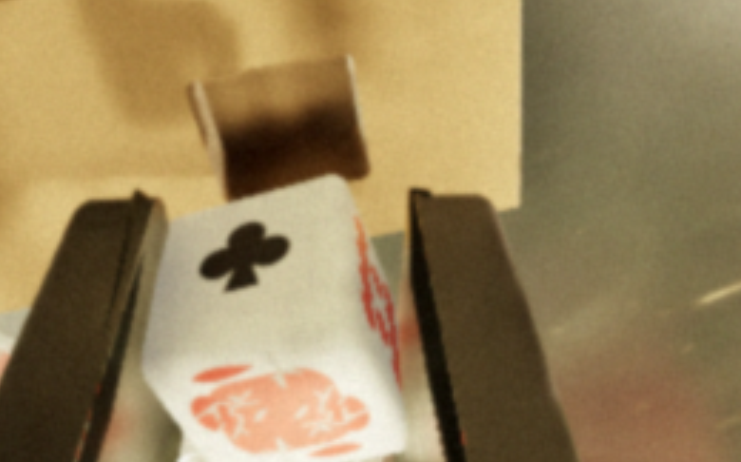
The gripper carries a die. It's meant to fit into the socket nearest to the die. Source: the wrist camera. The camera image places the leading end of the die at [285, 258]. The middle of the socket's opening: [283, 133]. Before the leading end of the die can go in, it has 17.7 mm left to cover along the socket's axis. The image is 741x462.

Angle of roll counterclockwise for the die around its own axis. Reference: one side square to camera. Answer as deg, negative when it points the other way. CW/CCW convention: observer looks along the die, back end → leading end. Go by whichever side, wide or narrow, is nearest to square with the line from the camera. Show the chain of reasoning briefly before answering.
Across its leading end, its midline runs from [204, 279] to [371, 235]
Square to the camera, that would run from [196, 253] to [375, 262]
So it's rolled about 23° counterclockwise
Answer: 23
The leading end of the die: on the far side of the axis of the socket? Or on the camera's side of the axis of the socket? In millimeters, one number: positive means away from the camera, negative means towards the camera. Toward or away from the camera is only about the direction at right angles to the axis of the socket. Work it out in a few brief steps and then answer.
Leading end at [285, 258], socket at [283, 133]
Gap along the axis ≈ 17.7 mm
Pushed straight in, it lands at [273, 137]
Its miss has a component of 2.5 px away from the camera
Scale that way ≈ 7.38 px/mm
Offset = 2.5 / 7.38 = 0.3 mm
Answer: 0.3
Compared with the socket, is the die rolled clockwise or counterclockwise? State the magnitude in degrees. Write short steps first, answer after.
Across its leading end, its midline runs from [204, 279] to [371, 235]
Matched to the socket, that would run from [199, 269] to [374, 246]
So it's rolled about 9° counterclockwise
Answer: counterclockwise, 9 deg
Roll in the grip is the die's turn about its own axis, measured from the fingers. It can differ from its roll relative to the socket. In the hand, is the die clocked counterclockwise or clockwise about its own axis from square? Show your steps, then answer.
Across its leading end, its midline runs from [204, 279] to [371, 235]
Square in the fingers, that would run from [196, 258] to [375, 258]
So it's rolled about 19° counterclockwise
Answer: counterclockwise
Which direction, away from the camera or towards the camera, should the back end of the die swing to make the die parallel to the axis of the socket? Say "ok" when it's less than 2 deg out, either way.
away
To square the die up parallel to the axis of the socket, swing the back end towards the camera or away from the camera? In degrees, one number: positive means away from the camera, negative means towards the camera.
5
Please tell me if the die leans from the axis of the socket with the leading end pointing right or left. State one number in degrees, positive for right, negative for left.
6
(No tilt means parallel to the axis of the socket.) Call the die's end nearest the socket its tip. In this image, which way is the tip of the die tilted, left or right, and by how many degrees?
Right, 6 degrees
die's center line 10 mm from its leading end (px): [280, 347]
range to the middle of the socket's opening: 7.6 cm
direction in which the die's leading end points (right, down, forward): [0.00, -0.56, 0.83]
